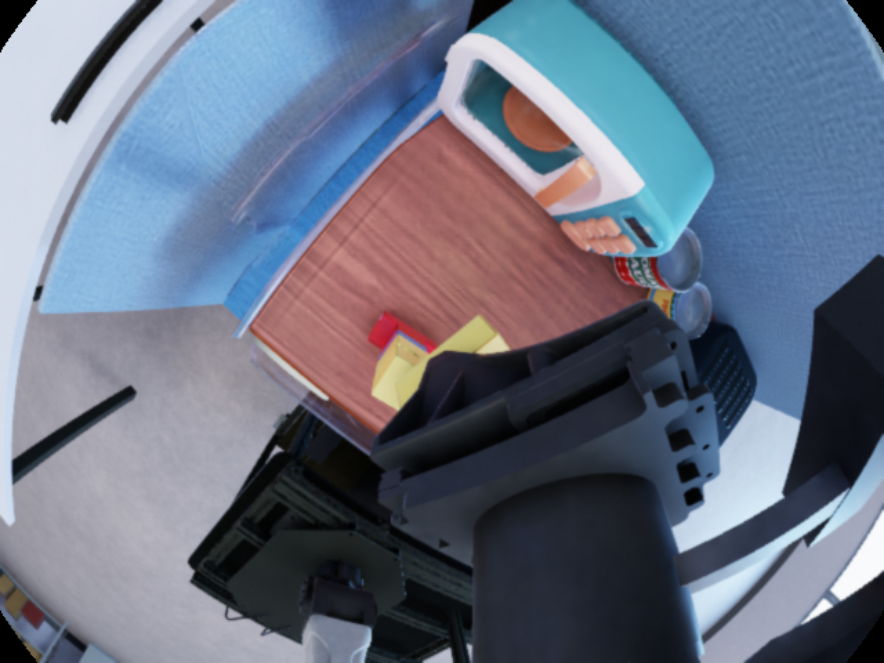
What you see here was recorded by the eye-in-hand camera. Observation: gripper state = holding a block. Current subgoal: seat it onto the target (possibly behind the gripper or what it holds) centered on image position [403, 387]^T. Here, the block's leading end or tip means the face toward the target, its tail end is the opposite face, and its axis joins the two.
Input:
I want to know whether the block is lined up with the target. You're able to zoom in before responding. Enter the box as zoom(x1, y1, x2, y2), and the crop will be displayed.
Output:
zoom(310, 230, 560, 480)
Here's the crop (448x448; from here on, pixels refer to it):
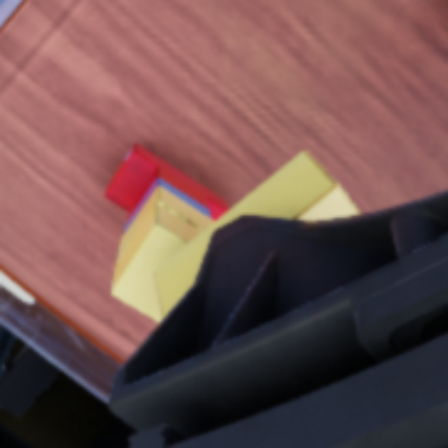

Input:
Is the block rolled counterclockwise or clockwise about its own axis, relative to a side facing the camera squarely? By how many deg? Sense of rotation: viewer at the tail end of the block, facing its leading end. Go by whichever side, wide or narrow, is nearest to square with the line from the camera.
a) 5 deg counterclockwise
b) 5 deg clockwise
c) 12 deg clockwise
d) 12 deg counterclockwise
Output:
d

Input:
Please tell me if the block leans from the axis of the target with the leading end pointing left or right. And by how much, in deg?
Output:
Left, 3 deg

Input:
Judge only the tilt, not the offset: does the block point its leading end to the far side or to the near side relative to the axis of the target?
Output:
Near side

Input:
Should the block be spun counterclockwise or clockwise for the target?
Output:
Counterclockwise

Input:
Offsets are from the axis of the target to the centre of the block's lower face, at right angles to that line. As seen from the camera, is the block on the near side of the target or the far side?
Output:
near

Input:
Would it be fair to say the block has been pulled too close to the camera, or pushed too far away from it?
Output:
pulled

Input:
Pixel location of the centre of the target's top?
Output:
[168, 281]

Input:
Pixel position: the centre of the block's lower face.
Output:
[254, 241]

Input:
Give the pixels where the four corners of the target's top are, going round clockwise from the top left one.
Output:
[155, 222], [229, 266], [182, 336], [108, 295]

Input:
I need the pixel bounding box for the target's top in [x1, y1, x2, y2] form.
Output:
[108, 222, 229, 336]

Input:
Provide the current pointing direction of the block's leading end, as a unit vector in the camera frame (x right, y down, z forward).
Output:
[-0.22, -0.37, 0.90]

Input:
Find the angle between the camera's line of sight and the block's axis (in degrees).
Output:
31 deg

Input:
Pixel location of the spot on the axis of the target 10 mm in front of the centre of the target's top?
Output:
[169, 292]

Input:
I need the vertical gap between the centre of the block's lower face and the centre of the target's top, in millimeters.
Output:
10.9 mm

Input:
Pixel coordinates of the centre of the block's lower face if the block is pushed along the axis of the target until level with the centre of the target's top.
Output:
[249, 232]
